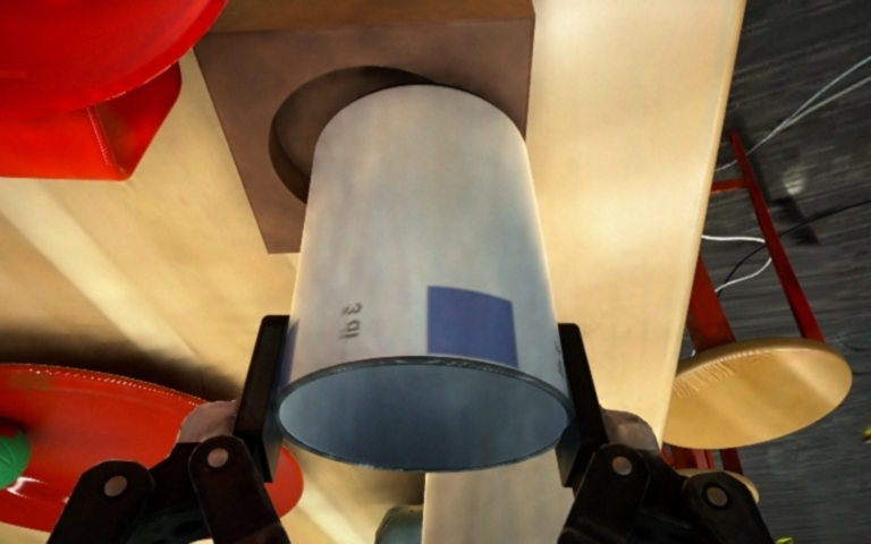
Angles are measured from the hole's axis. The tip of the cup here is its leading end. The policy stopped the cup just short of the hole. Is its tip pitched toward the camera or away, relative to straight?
Its tip is pitched toward the camera.

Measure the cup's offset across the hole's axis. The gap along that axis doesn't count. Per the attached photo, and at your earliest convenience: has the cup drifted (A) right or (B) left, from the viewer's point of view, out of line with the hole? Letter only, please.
A
